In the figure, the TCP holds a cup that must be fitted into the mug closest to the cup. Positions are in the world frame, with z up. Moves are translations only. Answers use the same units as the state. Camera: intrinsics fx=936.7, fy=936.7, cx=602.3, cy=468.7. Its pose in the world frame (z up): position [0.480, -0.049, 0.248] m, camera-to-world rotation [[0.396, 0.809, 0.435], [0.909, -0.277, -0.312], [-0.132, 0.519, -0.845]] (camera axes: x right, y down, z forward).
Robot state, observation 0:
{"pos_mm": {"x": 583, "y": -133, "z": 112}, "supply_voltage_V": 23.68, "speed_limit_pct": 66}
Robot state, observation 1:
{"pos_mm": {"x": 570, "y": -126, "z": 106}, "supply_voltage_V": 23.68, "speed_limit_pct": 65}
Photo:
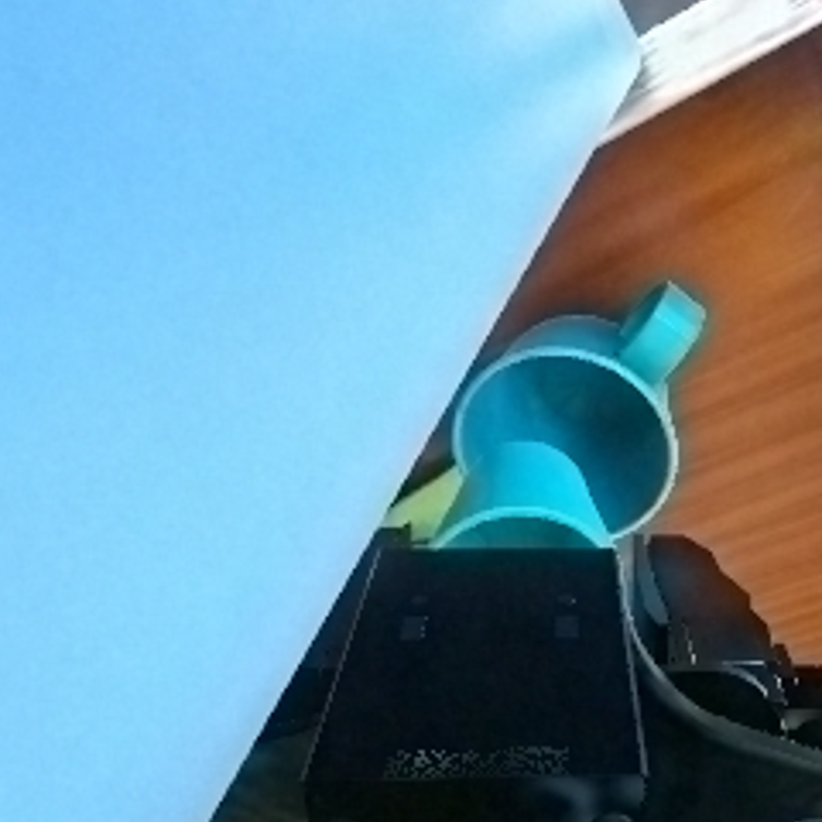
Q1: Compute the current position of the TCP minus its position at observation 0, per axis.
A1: {"x": -13, "y": 7, "z": -6}
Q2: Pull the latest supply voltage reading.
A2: 23.68 V
